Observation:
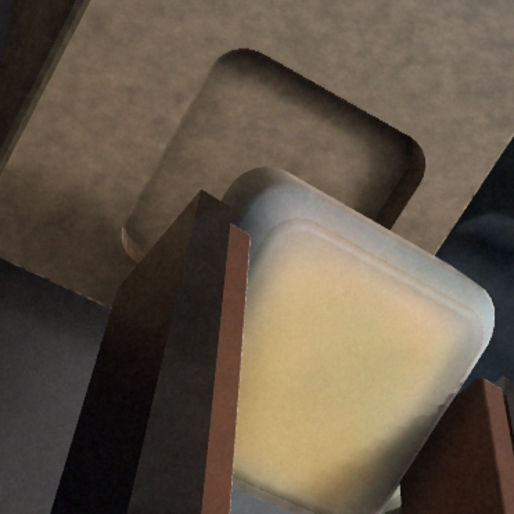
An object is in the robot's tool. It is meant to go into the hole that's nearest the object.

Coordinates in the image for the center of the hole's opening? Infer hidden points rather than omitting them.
[274, 201]

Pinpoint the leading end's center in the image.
[295, 340]

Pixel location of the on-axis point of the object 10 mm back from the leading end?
[318, 369]

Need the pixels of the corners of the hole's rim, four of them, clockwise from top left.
[229, 33], [439, 153], [314, 348], [108, 249]

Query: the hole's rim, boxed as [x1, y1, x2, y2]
[108, 33, 439, 348]

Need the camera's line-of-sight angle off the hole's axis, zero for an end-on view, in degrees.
21°

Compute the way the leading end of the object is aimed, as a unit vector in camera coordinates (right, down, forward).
[-0.27, -0.31, 0.91]

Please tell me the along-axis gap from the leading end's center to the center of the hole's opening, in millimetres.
36 mm

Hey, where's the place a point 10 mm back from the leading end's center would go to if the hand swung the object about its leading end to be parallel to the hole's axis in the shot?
[308, 379]

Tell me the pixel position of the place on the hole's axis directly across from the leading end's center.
[313, 302]

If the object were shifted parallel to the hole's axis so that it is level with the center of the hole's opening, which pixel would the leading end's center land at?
[261, 233]

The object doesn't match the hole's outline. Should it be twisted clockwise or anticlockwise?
anticlockwise

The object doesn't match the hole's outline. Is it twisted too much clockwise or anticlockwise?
clockwise

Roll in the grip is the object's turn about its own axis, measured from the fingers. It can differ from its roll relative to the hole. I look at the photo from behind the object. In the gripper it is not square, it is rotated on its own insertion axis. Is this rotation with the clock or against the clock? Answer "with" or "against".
against

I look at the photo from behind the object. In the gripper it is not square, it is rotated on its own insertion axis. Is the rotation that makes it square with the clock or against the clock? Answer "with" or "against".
with

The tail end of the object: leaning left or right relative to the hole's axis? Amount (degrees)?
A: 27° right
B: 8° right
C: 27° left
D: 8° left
B

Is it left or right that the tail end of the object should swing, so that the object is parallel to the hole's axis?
left

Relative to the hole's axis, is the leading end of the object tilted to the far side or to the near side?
far side

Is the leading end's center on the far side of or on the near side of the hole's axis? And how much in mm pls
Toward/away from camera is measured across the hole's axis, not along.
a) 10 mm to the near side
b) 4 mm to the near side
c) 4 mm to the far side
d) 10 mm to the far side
c
